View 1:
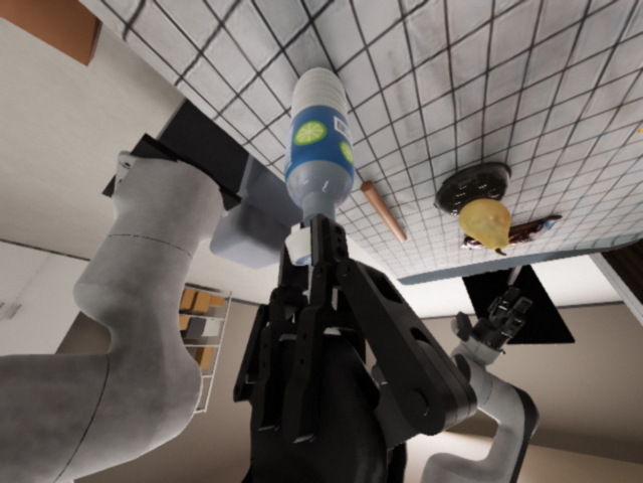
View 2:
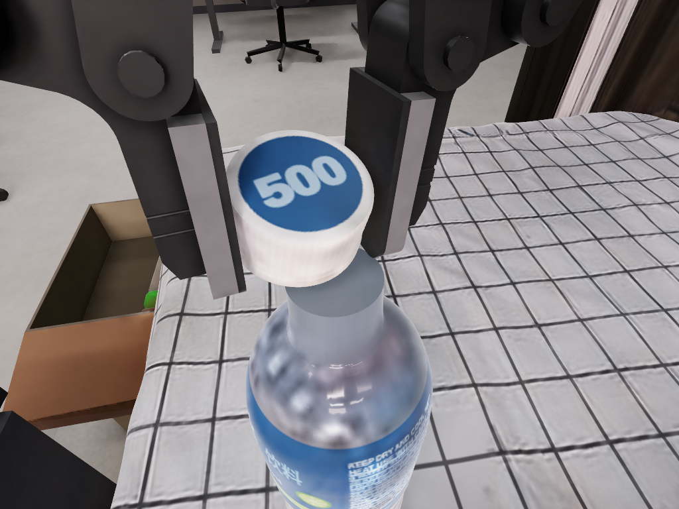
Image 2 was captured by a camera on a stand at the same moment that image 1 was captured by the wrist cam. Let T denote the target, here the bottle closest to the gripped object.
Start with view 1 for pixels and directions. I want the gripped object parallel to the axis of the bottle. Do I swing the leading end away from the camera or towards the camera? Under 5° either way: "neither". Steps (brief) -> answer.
If it were straight, the gripped object would be seen about 59° from end-on
It's seen about 68° from end-on
Its rear end leans 68 - 59 = 9° away from the camera, so its leading end points towards the camera
Answer: Away
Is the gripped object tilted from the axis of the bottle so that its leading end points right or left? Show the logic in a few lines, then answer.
Leading end at (306, 236)
10 mm back along its center line: (309, 249)
If it were straight, that would be at (305, 248)
The difference has a component of 4.2 px right
At about 1.41 px/mm, that's 4.2 / 1.41 = 3.0 mm
Its rear end leans asin(3.0 / 10) = 17° that way, so its leading end points left
Answer: Left
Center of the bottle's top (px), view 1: (319, 223)
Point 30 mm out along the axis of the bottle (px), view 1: (319, 258)
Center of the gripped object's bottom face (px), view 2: (295, 228)
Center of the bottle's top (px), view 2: (334, 276)
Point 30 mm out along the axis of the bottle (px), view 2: (329, 172)
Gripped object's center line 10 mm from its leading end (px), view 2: (299, 202)
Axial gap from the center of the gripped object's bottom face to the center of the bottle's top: 12.3 mm
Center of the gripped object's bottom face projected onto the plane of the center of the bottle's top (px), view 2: (300, 264)
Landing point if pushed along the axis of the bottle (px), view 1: (306, 222)
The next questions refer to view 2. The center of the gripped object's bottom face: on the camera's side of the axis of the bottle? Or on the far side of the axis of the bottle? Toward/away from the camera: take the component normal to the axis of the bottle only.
Far side
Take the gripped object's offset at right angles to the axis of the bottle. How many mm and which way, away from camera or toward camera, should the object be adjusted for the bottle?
5.6 mm toward the camera.
